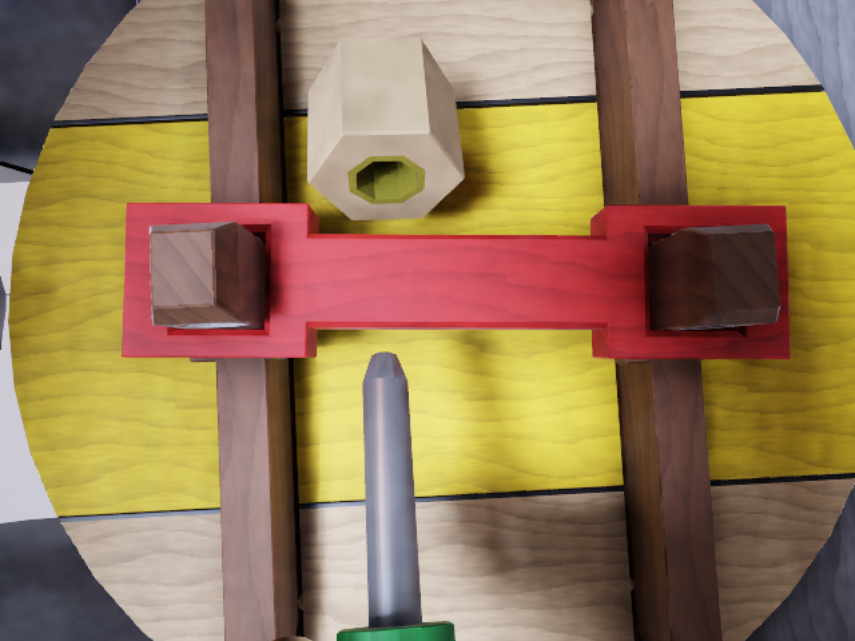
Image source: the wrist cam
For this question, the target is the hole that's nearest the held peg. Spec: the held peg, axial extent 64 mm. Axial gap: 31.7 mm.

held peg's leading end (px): [383, 355]
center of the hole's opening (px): [386, 181]
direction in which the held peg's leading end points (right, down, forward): [-0.07, -0.91, 0.41]
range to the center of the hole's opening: 11.1 cm
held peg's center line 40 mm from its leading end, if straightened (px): [396, 638]
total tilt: 0°
